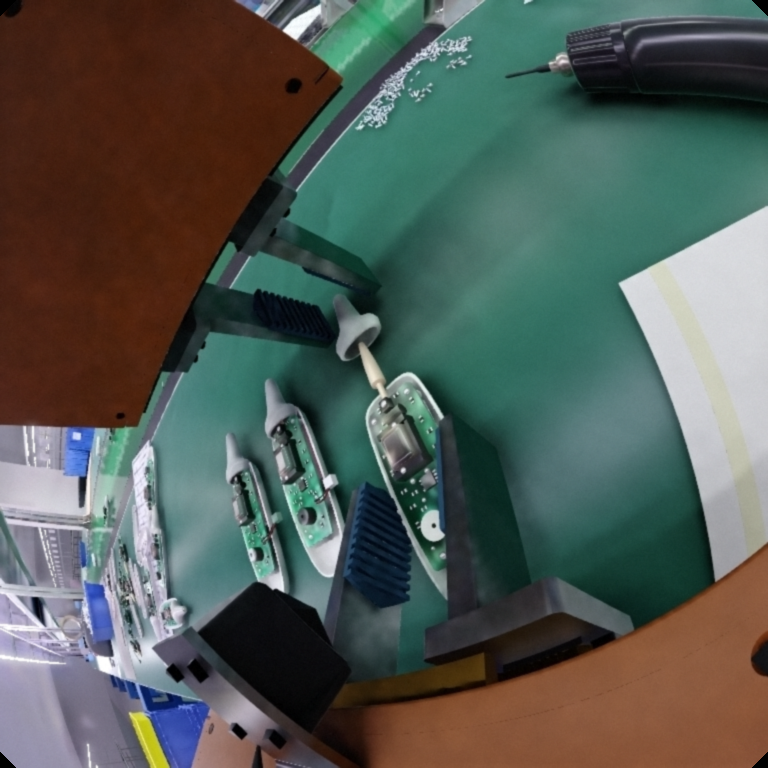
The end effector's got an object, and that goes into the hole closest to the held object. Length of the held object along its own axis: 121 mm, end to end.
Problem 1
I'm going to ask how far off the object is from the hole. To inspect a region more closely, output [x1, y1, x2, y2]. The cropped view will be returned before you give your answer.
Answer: [310, 290, 410, 390]
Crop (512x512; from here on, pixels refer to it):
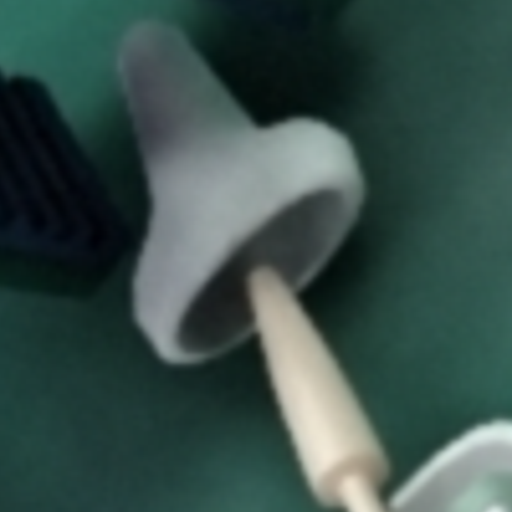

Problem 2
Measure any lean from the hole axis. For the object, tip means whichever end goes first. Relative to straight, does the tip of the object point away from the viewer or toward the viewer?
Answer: away

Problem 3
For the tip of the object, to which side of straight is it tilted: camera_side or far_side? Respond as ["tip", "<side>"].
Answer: ["tip", "far_side"]
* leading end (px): (261, 277)
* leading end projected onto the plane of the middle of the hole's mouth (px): (256, 267)
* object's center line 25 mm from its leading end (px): (354, 484)
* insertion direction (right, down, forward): [-0.38, -0.77, 0.51]
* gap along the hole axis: 1.4 mm

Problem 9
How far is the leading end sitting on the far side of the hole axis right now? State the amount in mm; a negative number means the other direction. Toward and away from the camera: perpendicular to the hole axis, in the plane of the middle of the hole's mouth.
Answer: -1.0
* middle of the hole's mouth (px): (260, 272)
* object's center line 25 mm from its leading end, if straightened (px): (367, 492)
